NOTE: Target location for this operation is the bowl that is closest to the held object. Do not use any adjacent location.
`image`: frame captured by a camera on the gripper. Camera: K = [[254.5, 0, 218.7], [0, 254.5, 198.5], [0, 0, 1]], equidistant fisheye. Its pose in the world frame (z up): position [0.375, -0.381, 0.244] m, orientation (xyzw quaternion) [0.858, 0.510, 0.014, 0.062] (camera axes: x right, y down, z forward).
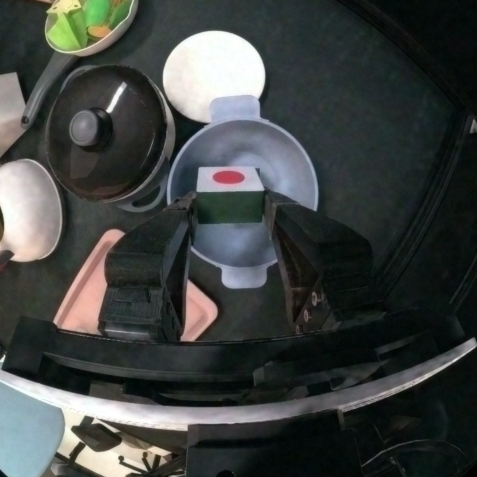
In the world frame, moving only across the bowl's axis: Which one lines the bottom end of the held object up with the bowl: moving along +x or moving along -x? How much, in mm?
17.3 mm +x
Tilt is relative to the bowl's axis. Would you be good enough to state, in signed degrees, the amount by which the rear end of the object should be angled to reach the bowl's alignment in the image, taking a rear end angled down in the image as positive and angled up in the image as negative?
-21°
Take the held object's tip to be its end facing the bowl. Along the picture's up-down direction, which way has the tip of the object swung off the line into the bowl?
Upward
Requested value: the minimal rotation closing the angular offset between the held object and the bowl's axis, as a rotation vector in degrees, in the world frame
[-7, -20, 0]
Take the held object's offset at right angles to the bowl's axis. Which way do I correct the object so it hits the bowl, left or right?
right
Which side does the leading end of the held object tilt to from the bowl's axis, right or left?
left
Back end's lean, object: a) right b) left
a
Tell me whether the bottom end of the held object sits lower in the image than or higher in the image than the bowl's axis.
higher
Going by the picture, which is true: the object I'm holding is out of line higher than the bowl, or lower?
higher
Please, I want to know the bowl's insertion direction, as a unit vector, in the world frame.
[0.00, 0.00, -1.00]
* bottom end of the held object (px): (226, 180)
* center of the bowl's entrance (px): (244, 196)
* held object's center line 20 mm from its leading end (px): (228, 194)
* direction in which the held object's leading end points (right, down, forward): [-0.03, -0.47, 0.88]
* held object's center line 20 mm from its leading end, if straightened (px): (226, 182)
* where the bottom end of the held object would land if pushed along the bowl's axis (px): (226, 179)
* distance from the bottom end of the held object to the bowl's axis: 18.1 mm
